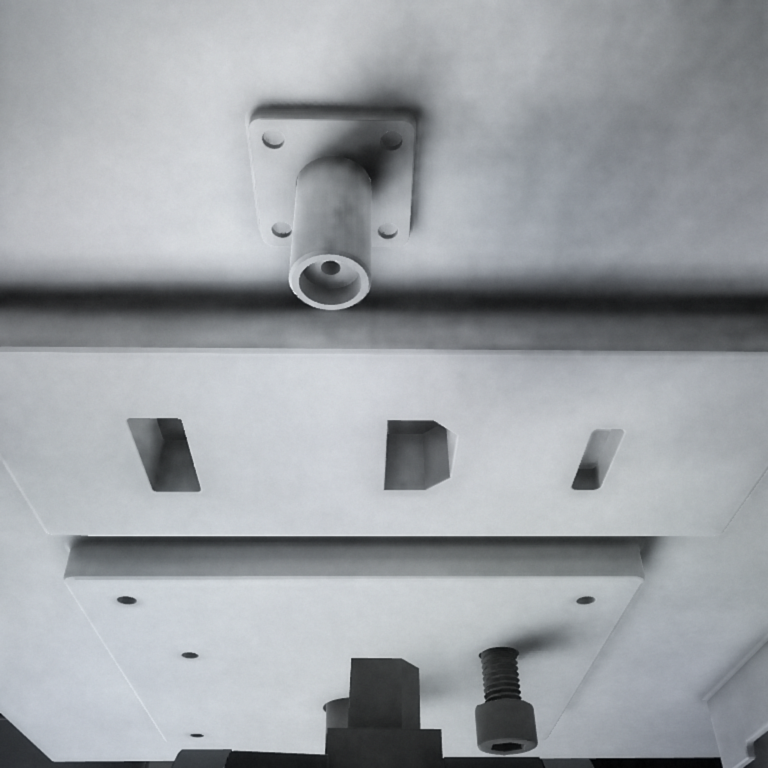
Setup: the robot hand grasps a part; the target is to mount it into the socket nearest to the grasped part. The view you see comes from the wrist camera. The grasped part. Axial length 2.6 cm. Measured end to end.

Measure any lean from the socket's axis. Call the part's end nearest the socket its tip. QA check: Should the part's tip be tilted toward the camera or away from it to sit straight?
The tip should be tilted 13.6° toward the camera.
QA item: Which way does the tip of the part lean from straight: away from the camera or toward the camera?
The tip leans 13.6° away from the camera.
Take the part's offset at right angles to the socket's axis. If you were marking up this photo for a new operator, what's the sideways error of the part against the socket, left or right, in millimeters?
Left, 5.5 mm
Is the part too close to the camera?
No.
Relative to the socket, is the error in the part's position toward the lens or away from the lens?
Away from the lens
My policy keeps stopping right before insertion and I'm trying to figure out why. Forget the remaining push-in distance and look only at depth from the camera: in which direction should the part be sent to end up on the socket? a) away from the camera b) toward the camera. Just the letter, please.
b
